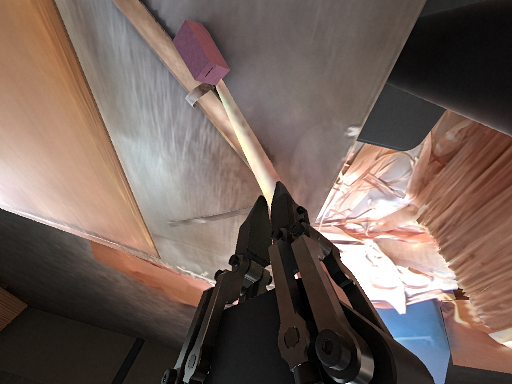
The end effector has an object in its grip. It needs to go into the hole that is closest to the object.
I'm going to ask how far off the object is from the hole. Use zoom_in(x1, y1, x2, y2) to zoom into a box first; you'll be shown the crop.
zoom_in(170, 30, 270, 130)
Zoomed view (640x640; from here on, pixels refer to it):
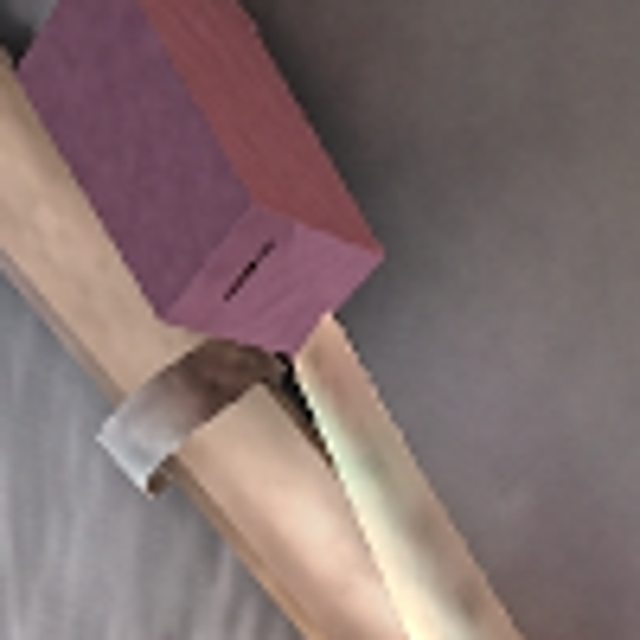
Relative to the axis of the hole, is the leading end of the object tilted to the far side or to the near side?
far side
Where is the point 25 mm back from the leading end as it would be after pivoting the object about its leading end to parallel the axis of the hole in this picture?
(379, 455)
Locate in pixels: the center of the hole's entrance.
(248, 270)
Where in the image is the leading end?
(310, 337)
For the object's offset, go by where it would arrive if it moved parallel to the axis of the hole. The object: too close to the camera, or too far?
Too far
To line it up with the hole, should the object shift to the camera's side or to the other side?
the camera's side
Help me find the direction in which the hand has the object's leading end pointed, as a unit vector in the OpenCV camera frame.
[-0.37, -0.82, 0.44]
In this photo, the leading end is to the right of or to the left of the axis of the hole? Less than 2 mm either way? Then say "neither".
right
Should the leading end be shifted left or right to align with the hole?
left
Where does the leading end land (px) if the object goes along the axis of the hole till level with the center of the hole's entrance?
(270, 268)
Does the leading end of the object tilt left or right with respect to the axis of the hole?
right
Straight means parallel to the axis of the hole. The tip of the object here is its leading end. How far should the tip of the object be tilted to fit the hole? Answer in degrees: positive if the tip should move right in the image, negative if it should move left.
-2.5°
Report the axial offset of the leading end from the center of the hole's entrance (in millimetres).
14.4
